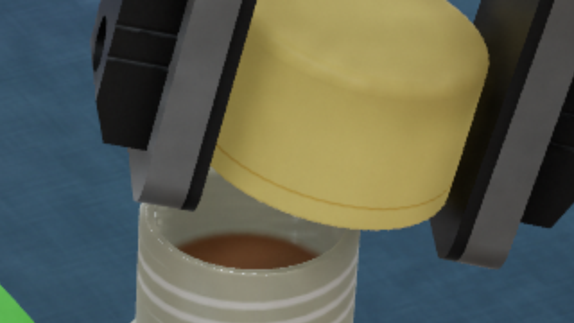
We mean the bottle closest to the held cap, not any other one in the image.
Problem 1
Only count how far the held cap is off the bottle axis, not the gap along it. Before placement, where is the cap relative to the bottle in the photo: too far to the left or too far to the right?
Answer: It's too far to the right.
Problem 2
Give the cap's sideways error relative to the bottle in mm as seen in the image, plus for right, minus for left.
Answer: +7.7 mm
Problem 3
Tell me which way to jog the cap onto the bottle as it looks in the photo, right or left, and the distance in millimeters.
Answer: Left, 7.7 millimeters
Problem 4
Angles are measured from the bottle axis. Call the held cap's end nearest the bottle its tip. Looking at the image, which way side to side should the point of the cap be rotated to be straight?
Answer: Right
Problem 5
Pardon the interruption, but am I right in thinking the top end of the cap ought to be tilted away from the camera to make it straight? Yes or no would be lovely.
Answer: No
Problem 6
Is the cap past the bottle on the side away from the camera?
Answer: No
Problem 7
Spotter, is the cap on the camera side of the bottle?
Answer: Yes
